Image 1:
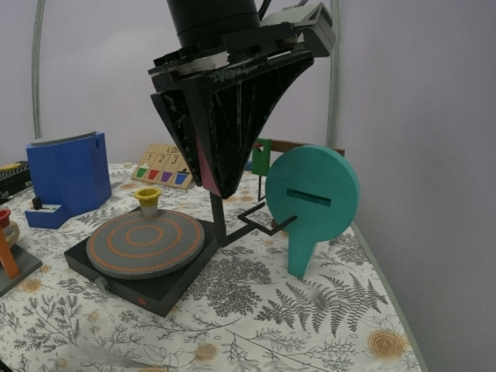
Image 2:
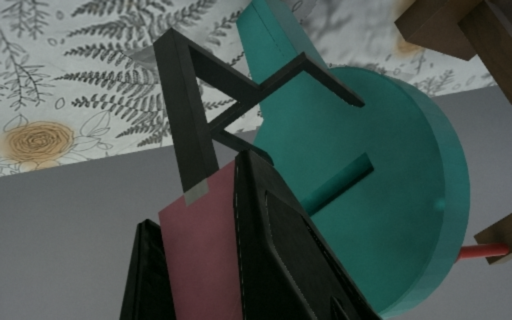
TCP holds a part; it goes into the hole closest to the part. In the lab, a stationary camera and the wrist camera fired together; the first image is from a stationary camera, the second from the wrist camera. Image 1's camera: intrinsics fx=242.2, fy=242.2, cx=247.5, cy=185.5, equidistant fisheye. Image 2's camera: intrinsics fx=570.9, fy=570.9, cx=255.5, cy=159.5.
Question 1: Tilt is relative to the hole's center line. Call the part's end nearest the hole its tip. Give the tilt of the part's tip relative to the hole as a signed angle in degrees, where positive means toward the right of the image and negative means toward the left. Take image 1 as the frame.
+13°
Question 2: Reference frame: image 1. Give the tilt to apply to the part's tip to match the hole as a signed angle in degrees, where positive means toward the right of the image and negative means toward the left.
-13°
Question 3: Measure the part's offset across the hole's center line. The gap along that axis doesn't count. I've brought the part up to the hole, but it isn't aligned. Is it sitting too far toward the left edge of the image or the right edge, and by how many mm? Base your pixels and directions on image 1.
The left edge, 22.0 mm
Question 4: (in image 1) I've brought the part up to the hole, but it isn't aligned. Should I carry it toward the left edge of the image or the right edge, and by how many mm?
The right edge, 22.0 mm
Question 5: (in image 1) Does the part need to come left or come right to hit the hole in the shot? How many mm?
Right, 22.0 mm
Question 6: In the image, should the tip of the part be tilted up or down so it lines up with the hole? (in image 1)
down
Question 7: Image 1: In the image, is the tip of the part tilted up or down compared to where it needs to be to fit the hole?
up
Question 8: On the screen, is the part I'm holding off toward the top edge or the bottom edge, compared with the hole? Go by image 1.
bottom
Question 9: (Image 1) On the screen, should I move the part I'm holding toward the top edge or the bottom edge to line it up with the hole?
top
